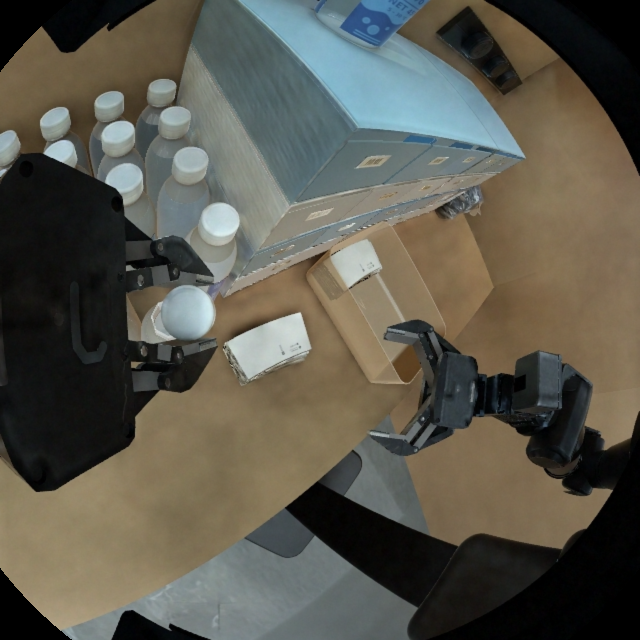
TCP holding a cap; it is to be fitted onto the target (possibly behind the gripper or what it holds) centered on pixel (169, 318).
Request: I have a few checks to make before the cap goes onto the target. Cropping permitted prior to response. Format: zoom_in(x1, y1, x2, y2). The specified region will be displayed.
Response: zoom_in(130, 240, 260, 370)
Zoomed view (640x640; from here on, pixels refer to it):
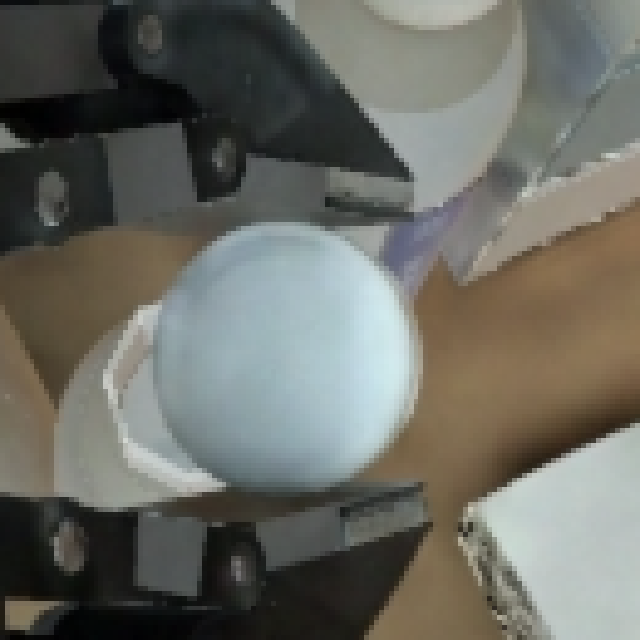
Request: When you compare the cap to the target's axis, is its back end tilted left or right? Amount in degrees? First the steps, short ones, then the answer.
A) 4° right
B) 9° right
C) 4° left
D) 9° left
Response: Bottom at [297, 359]
10 mm back along its center line: [287, 359]
If it were straight, that would be at [302, 340]
The difference has a component of 13.1 px left
At about 8.15 px/mm, that's 13.1 / 8.15 = 1.6 mm
Its back end leans asin(1.6 / 10) = 9° that way, so its bottom points right
Answer: D
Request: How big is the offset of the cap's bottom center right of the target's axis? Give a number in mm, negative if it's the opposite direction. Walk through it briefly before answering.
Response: Bottom at [297, 359], target at [196, 385]
Gap along the axis ≈ 17.6 mm
Pushed straight on, it lands at [289, 387]
Its miss has a component of 92.9 px right
Scale that way ≈ 7.04 px/mm
Offset = 92.9 / 7.04 = 13.2 mm
Answer: +13.2
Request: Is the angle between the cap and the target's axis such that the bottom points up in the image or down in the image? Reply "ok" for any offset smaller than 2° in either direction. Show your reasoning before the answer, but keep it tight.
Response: Bottom at [297, 359]
10 mm back along its center line: [287, 359]
If it were straight, that would be at [302, 340]
The difference has a component of 20.4 px down in the image
At about 8.22 px/mm, that's 20.4 / 8.22 = 2.5 mm
Its back end leans asin(2.5 / 10) = 14° that way, so its bottom points up in the image
Answer: Up
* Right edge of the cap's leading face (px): [421, 374]
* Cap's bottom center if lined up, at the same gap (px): [195, 355]
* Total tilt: 17°
